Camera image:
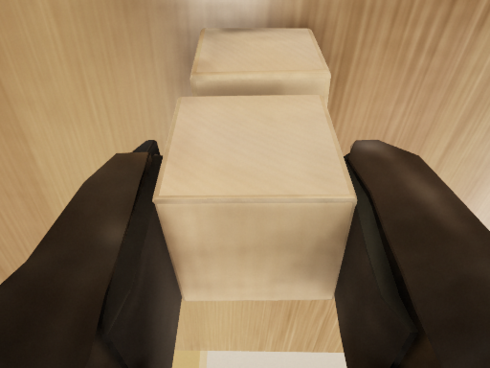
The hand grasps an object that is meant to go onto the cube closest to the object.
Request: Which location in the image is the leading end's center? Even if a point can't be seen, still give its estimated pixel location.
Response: (253, 152)
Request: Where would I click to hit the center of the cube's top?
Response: (261, 131)
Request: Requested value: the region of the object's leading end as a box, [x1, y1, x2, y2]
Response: [176, 91, 327, 199]
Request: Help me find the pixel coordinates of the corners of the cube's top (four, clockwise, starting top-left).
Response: (188, 75), (334, 70), (319, 175), (202, 179)
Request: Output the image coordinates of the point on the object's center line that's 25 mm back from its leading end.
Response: (254, 235)
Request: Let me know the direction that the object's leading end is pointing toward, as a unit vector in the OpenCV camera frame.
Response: [0.01, -0.67, 0.74]
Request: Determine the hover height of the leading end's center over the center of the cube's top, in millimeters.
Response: 5.7 mm
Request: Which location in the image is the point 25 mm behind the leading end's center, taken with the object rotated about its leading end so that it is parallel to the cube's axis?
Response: (256, 234)
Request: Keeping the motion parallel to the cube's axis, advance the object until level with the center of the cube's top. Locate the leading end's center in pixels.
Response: (252, 138)
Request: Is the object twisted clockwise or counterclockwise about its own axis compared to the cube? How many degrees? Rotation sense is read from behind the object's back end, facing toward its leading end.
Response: 0°
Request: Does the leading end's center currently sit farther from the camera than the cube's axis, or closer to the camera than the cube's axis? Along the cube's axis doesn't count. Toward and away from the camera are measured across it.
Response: farther
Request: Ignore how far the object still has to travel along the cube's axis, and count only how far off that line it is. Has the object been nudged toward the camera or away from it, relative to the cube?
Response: Away from it
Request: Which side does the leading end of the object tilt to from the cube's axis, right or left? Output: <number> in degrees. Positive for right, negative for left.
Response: 1
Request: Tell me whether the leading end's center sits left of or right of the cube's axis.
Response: left
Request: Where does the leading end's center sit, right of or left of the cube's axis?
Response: left
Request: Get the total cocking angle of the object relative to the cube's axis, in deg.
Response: 1°
